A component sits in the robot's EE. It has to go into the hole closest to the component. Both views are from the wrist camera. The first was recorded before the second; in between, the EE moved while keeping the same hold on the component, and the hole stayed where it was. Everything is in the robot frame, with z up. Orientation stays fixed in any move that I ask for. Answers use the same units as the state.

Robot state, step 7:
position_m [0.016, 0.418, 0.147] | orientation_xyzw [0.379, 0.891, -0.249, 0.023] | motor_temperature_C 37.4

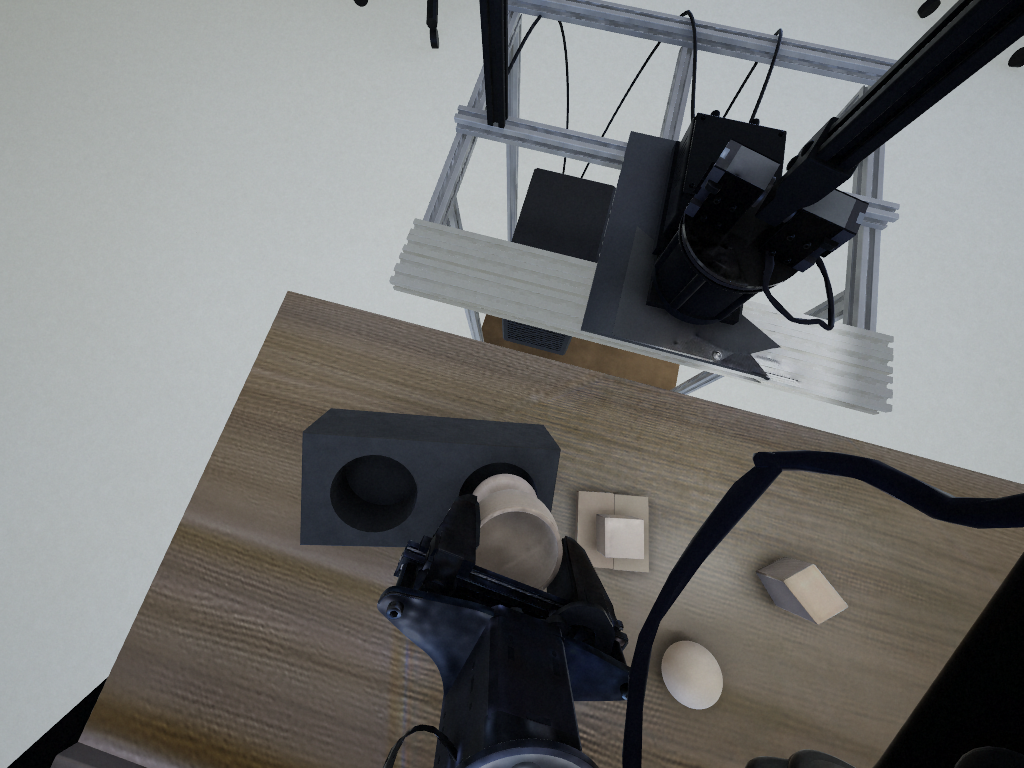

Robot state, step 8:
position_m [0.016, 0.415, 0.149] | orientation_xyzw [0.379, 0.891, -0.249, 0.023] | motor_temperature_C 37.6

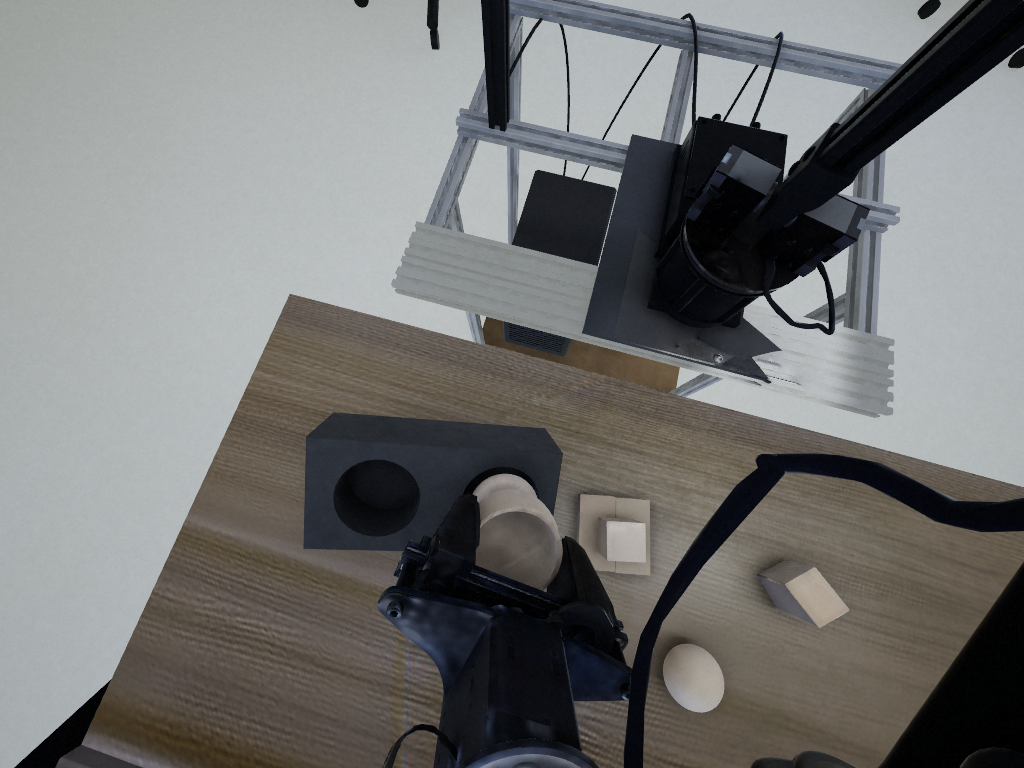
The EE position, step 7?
[0.016, 0.418, 0.147]

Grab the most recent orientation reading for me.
[0.379, 0.891, -0.249, 0.023]

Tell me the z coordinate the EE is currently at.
0.149
